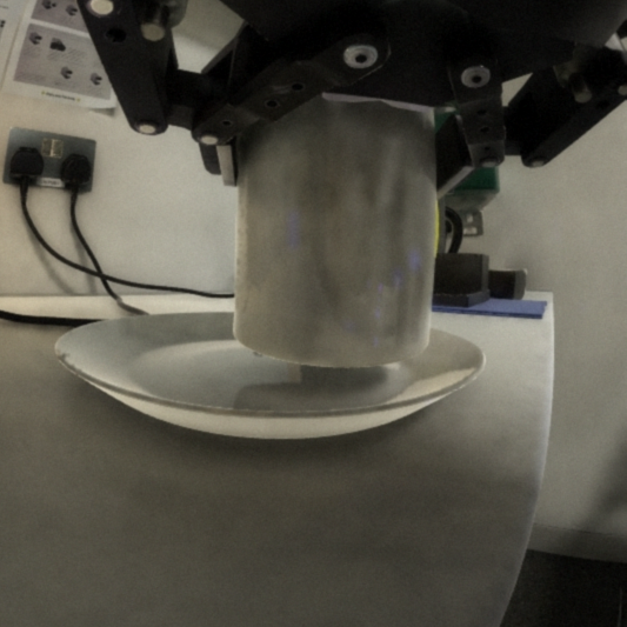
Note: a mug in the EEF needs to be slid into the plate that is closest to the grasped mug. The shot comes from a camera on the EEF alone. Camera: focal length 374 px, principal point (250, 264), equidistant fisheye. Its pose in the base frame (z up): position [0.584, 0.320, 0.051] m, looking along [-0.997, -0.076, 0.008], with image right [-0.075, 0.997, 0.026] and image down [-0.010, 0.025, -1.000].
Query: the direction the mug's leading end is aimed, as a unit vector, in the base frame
[-0.09, 0.00, -1.00]

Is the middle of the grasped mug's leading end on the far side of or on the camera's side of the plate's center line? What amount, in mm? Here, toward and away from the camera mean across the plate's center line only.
Unclear from this view: somewhere between 20 mm to the camera's side and 8 mm to the camera's side. I'd look again from closer, or from another side.

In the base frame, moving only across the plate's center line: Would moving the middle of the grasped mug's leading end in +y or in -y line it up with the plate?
-y

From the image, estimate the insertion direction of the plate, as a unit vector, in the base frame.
[0.00, 0.00, -1.00]

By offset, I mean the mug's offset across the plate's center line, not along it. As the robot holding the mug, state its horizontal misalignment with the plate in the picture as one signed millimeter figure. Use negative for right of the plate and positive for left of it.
-26 mm

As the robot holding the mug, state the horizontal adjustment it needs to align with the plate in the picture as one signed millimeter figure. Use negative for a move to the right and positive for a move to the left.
+26 mm

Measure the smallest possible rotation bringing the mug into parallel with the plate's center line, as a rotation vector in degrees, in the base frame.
[0, -5, 0]

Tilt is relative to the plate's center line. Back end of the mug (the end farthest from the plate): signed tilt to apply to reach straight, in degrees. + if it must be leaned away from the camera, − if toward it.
5.3°

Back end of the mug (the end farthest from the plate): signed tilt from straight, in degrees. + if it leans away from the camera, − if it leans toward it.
-5.3°
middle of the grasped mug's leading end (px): (331, 334)
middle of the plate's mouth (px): (271, 336)
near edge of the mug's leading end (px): (339, 369)
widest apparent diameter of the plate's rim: 416 px
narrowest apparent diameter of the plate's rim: 96 px
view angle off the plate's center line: 79.6°
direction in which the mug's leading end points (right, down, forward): [-0.02, 1.00, 0.08]
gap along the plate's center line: 4 mm
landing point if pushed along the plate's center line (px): (330, 343)
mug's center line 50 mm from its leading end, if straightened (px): (334, 215)
